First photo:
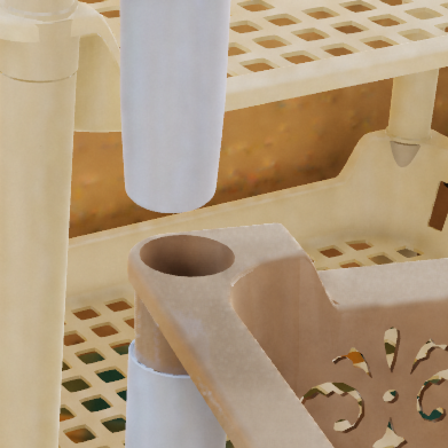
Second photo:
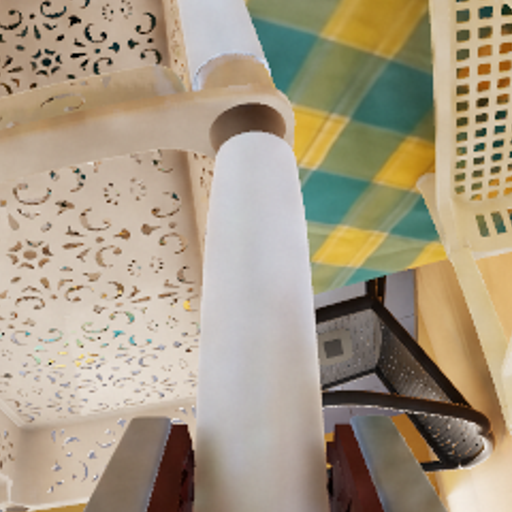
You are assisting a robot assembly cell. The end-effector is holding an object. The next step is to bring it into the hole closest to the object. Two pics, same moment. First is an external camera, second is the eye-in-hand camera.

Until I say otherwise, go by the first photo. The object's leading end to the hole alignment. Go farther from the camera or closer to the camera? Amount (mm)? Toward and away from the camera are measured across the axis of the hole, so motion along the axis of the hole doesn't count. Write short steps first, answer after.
The first photo: leading end at (170, 188), hole at (187, 255)
The second photo: leading end at (255, 161), hole at (247, 132)
Let g be the gap along the axis, d the offset away from the first photo's camera, and s the offset to the right in the first photo
s ≈ -3.5 mm
In the first photo it looks 11.0 mm out along the axis: 0.9 g + 0.44 d = 11.0
In the second photo it looks 0.2 mm across the axis (right is positive): 0.88 d - 0.48 s = 0.2
Solving: g = 13.0 mm, d = -1.7 mm
Answer: farther, 1.7 mm

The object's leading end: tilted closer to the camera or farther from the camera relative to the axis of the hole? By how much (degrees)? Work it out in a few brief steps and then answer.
If it were straight, the object would be seen about 66° from end-on
It's seen about 56° from end-on
Its tail end leans 66 - 56 = 10° closer to the camera, so its leading end points farther from the camera
Answer: farther, 10 degrees

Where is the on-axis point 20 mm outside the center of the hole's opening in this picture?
(194, 147)

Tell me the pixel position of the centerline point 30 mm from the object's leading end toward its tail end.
(174, 29)

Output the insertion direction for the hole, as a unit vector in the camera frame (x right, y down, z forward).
[-0.02, 0.89, 0.45]

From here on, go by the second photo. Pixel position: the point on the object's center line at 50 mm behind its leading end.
(258, 394)

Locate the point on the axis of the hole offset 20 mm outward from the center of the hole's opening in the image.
(264, 200)

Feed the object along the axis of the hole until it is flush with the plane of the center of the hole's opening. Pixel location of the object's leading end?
(245, 119)

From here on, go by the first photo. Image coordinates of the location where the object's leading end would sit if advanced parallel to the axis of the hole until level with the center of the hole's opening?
(166, 259)
